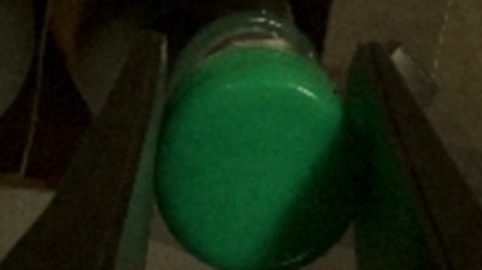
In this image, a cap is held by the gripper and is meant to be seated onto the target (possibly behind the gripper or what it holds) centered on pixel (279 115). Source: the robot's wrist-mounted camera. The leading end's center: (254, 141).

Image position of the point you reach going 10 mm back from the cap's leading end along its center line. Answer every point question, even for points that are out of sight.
(257, 161)
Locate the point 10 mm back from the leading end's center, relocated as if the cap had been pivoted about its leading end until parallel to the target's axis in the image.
(276, 160)
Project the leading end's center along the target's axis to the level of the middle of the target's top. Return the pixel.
(225, 114)
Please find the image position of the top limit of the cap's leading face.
(254, 44)
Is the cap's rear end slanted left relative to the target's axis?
Yes
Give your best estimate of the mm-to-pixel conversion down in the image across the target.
6.6
